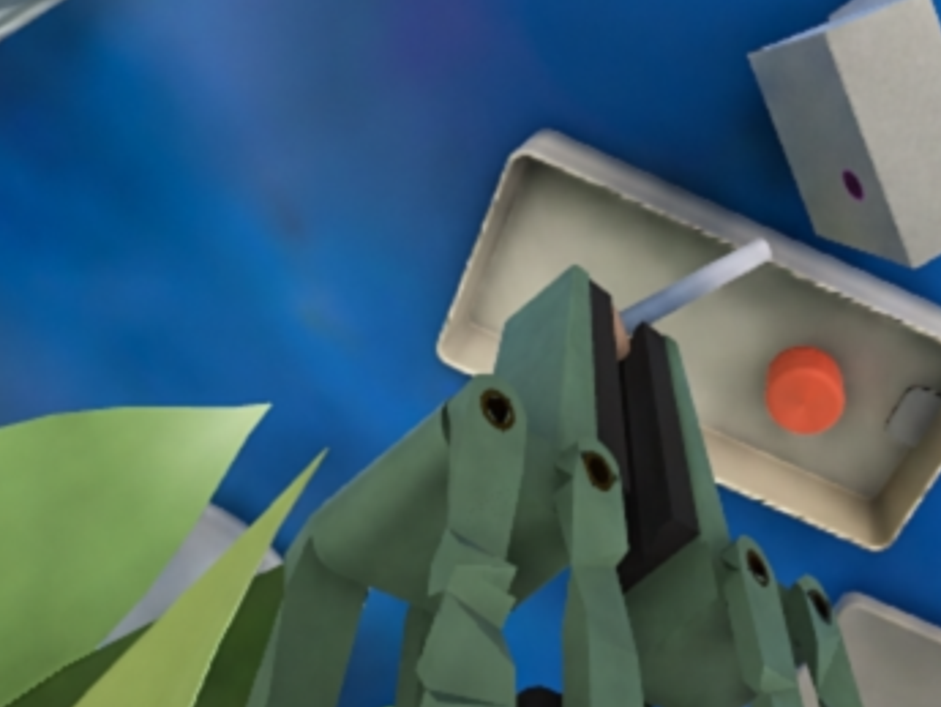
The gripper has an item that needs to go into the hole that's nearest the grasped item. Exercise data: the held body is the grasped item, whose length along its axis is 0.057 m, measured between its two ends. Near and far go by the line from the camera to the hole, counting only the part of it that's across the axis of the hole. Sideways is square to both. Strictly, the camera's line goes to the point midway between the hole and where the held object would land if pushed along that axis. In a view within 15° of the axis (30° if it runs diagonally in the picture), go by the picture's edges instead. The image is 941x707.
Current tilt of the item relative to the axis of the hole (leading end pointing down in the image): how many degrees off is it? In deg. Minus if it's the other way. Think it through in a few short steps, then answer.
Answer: Leading end at [767, 247]
30 mm back along its center line: [662, 301]
If it were straight, that would be at [662, 300]
The difference has a component of 1.0 px down in the image
At about 4.18 px/mm, that's 1.0 / 4.18 = 0.2 mm
Its tail end leans asin(0.2 / 30) = 0° that way
Answer: 0
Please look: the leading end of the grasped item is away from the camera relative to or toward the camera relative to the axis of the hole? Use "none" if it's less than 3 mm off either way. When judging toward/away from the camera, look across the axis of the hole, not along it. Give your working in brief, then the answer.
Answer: Leading end at [767, 247], hole at [852, 185]
Gap along the axis ≈ 23.1 mm
Pushed straight in, it lands at [840, 210]
Its miss has a component of 22.4 px away from the camera
Scale that way ≈ 1.51 px/mm
Offset = 22.4 / 1.51 = 14.8 mm
Answer: Away
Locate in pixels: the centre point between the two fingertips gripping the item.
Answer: [594, 342]
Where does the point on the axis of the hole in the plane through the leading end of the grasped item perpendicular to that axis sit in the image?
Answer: [774, 224]
